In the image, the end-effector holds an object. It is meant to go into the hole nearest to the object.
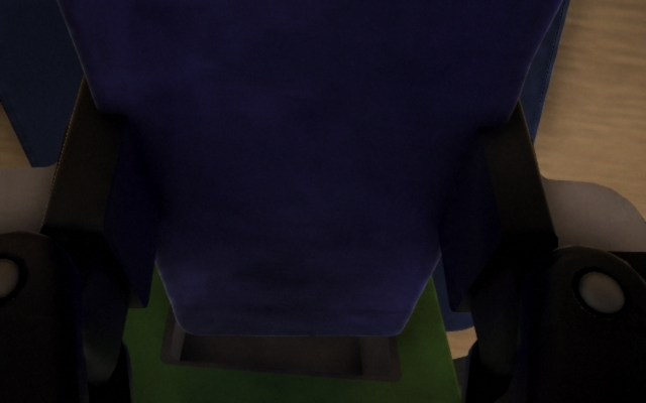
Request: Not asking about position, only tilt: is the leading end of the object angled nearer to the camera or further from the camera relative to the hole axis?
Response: Further

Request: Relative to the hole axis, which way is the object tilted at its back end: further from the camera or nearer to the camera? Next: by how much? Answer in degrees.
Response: 15.4° nearer

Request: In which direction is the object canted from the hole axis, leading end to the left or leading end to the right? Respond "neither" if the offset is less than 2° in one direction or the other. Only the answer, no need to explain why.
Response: Right

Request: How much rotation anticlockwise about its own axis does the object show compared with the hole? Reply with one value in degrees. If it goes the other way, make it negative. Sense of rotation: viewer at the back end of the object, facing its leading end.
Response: 1.2

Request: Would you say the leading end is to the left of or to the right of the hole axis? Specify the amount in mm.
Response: 0.4 mm right

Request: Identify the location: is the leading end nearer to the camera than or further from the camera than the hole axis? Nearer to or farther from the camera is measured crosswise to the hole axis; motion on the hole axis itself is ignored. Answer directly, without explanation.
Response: Nearer

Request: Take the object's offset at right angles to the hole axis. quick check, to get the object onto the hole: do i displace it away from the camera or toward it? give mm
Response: away from the camera, 1.9 mm
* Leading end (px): (292, 279)
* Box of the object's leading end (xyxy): [188, 226, 393, 339]
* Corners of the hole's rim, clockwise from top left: (189, 254), (378, 273), (393, 377), (166, 360)
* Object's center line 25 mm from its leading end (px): (295, 221)
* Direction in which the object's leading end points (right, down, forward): [-0.07, 0.58, 0.81]
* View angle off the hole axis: 39.1°
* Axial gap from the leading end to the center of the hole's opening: 14.5 mm
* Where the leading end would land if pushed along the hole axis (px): (285, 318)
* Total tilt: 15.9°
